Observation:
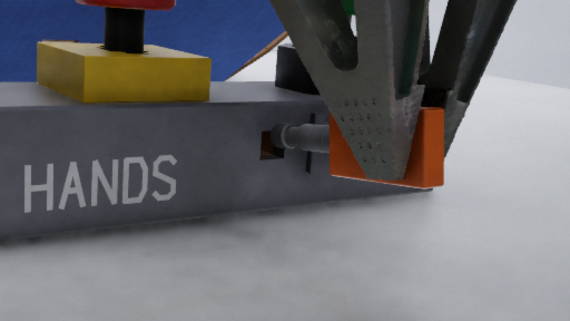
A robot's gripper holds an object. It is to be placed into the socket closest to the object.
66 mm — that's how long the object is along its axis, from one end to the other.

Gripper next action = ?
Tilt the object's tail end 8° down in the image, pivoting on its leading end. Move the object 3.8 mm down in the image and 1.7 mm away from the camera. Then guide it straight in.
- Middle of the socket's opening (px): (272, 145)
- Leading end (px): (279, 134)
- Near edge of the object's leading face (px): (269, 131)
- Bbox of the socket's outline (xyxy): [259, 130, 286, 160]
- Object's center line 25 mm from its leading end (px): (330, 139)
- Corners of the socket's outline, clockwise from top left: (261, 131), (286, 130), (283, 158), (259, 160)
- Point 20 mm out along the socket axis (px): (310, 158)
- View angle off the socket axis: 37°
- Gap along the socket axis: 3.7 mm
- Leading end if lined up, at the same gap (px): (279, 147)
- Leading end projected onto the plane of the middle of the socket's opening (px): (273, 132)
